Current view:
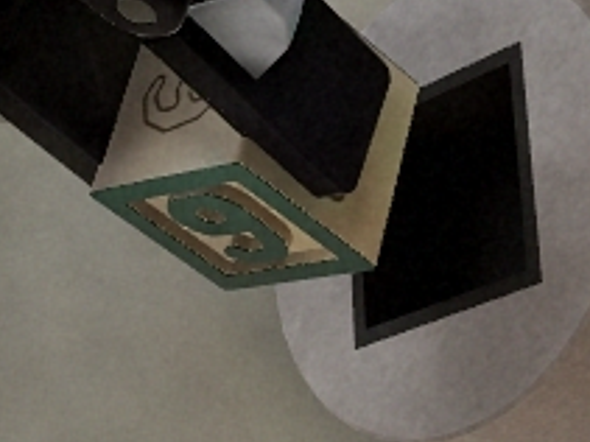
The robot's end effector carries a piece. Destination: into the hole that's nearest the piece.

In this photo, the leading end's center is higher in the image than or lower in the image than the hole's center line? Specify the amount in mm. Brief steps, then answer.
Leading end at [323, 190], hole at [436, 197]
Gap along the axis ≈ 21.8 mm
Pushed straight in, it lands at [426, 224]
Its miss has a component of 29.3 px toward the bottom of the picture
Scale that way ≈ 6.51 px/mm
Offset = 29.3 / 6.51 = 4.5 mm
Final answer: Lower, 4.5 mm
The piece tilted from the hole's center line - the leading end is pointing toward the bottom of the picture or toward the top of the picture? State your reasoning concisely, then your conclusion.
Leading end at [323, 190]
10 mm back along its center line: [280, 156]
If it were straight, that would be at [273, 173]
The difference has a component of 17.9 px toward the top of the picture
At about 6.94 px/mm, that's 17.9 / 6.94 = 2.6 mm
Its tail end leans asin(2.6 / 10) = 15° that way, so its leading end points toward the bottom of the picture
Final answer: Down
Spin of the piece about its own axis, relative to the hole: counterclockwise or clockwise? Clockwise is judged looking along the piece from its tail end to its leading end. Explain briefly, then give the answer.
Across its leading end, its midline runs from [299, 281] to [345, 103]
Matched to the hole, that would run from [310, 278] to [335, 106]
So it's rolled about 8° clockwise
Final answer: Clockwise
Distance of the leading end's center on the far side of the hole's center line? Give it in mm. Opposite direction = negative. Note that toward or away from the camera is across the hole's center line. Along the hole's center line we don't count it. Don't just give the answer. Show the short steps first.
Leading end at [323, 190], hole at [436, 197]
Gap along the axis ≈ 21.8 mm
Pushed straight in, it lands at [426, 224]
Its miss has a component of 1.3 px to the far side
Scale that way ≈ 4.49 px/mm
Offset = 1.3 / 4.49 = 0.3 mm
Final answer: 0.3
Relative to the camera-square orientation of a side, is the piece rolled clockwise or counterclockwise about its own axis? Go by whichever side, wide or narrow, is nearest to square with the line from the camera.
Counterclockwise
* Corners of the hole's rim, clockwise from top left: [356, 132], [509, 62], [527, 270], [365, 329]
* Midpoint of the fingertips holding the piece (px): [265, 155]
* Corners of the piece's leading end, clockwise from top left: [273, 119], [422, 87], [378, 269], [225, 291]
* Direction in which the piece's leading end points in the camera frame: [0.64, 0.52, 0.57]
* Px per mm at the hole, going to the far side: 4.5
